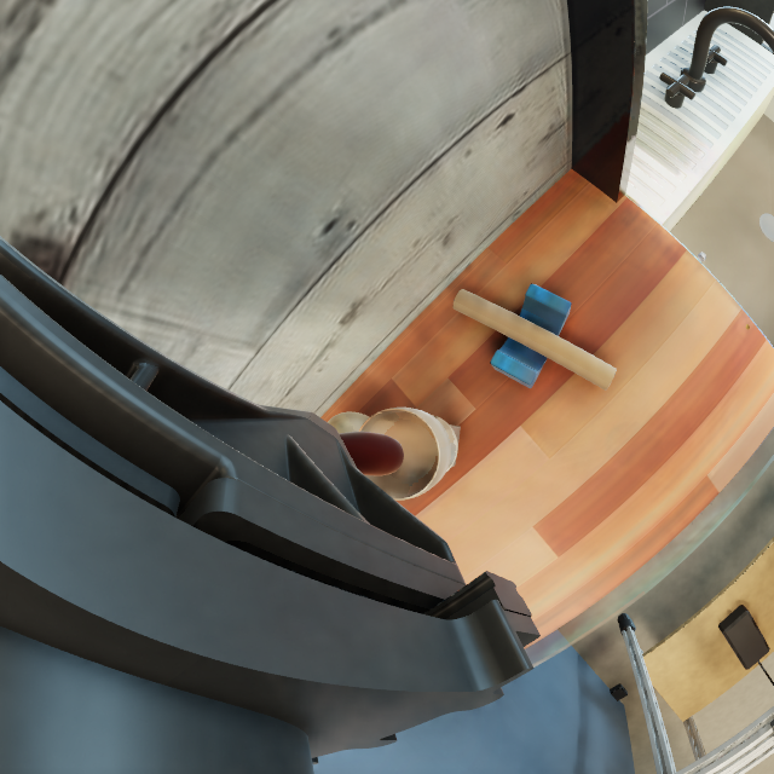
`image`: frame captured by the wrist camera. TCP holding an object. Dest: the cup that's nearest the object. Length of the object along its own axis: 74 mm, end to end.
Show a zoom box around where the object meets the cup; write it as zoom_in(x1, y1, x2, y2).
zoom_in(330, 380, 480, 530)
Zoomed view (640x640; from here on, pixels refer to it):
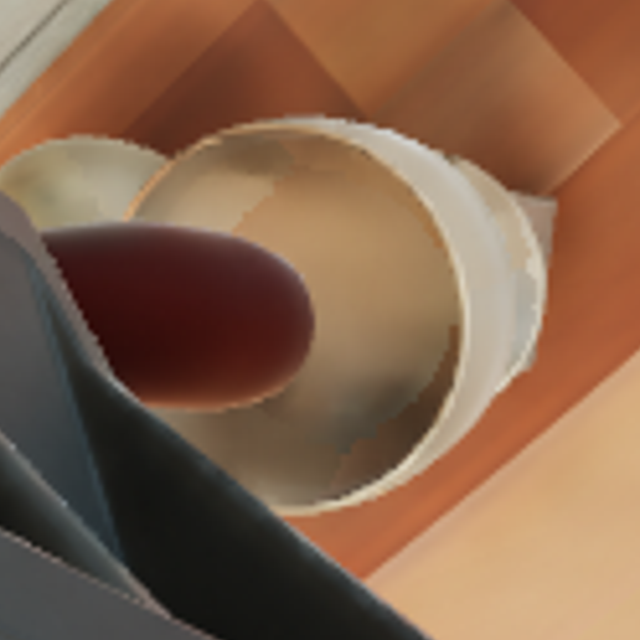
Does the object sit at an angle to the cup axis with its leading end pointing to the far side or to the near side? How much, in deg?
Near side, 5°
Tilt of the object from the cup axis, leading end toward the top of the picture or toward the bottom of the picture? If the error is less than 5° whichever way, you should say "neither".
Down
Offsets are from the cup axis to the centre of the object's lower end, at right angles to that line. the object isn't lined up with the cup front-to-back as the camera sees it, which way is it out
forward, toward the camera
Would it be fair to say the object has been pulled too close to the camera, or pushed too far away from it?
pulled
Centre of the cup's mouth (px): (275, 320)
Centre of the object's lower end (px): (248, 324)
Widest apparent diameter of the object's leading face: 156 px
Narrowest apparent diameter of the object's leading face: 136 px
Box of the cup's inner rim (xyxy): [106, 132, 459, 504]
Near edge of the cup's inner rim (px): (454, 275)
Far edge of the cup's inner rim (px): (111, 359)
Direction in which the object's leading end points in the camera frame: [0.49, 0.20, 0.85]
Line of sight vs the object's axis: 29°
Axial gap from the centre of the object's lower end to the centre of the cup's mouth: 13.7 mm
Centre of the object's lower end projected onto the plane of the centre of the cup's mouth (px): (292, 314)
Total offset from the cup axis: 2.3 mm
